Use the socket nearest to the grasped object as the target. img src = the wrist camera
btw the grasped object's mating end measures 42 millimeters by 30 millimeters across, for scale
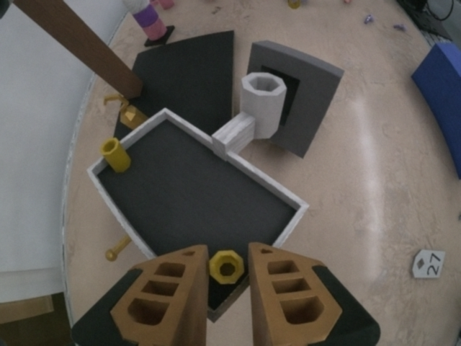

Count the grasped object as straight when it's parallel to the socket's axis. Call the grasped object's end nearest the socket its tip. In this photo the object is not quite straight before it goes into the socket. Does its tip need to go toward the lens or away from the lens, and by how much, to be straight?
Away from the lens, 12°
